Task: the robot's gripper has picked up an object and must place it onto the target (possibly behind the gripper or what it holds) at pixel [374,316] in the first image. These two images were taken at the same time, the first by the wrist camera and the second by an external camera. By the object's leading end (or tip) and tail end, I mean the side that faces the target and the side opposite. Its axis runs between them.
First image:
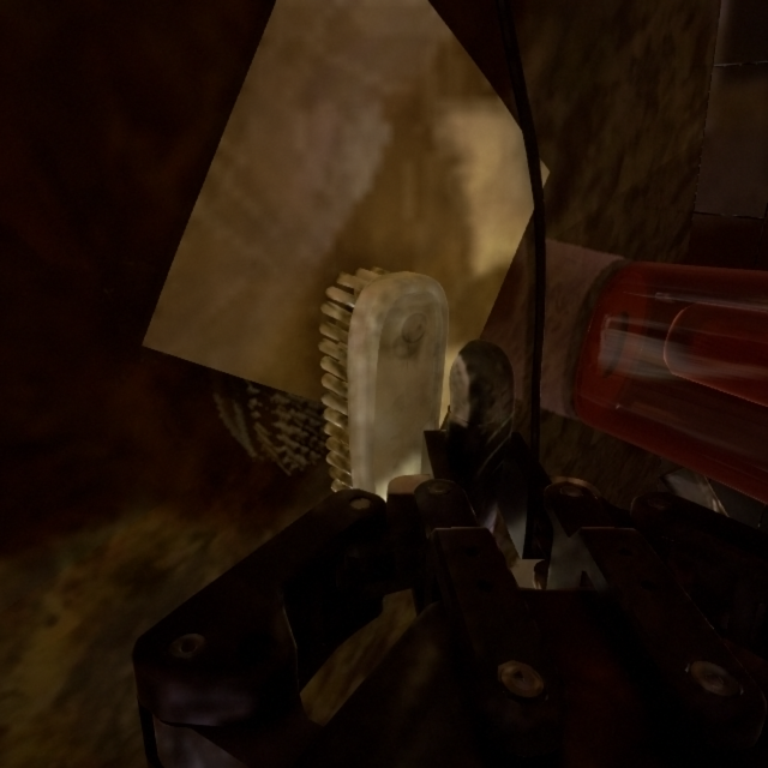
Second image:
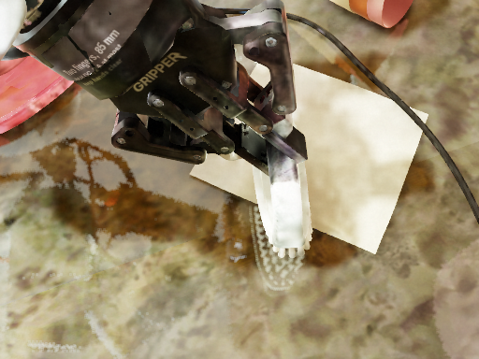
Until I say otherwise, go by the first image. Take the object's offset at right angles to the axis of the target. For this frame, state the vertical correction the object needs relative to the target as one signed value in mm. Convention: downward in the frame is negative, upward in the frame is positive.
+32.8 mm
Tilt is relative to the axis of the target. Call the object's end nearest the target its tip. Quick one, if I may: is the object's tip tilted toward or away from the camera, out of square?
Away
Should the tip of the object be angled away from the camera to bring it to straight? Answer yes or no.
no
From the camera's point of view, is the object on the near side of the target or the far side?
The near side.
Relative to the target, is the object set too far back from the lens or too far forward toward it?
Too far forward toward the lens, 3.6 mm.
